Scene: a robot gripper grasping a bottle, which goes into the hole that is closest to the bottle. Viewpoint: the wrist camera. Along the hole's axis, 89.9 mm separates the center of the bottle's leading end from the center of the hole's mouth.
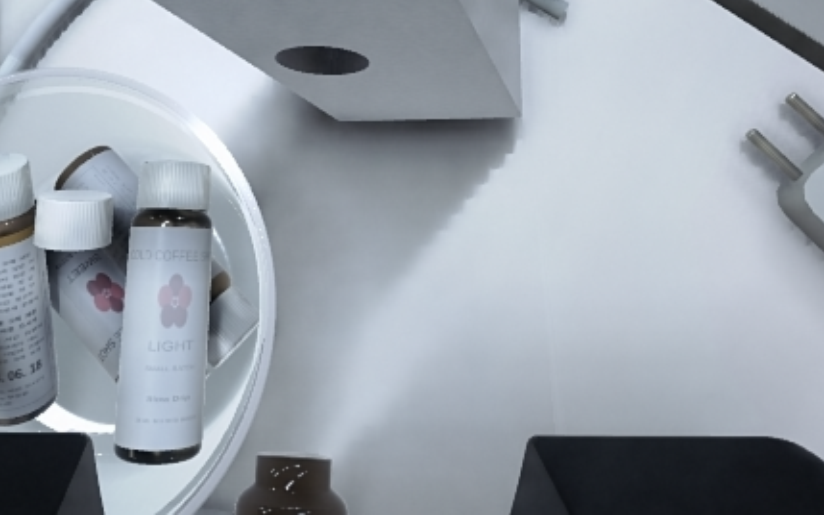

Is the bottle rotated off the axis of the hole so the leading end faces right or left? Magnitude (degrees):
1.2° left

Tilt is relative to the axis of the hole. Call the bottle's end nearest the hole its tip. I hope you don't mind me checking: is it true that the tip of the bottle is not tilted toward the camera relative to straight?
Yes

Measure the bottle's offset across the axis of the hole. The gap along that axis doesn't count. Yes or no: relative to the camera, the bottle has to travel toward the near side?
No

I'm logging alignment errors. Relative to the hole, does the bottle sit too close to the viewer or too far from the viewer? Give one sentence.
It sits too close to the viewer.

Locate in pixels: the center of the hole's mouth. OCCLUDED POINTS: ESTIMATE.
[322, 61]

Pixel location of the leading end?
[293, 456]

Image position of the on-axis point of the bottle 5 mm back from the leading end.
[292, 483]

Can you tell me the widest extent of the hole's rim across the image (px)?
95

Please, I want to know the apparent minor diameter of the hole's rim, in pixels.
28

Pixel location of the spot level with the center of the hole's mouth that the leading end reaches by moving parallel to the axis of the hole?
[320, 53]

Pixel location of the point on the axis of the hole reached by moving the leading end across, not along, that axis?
[297, 449]
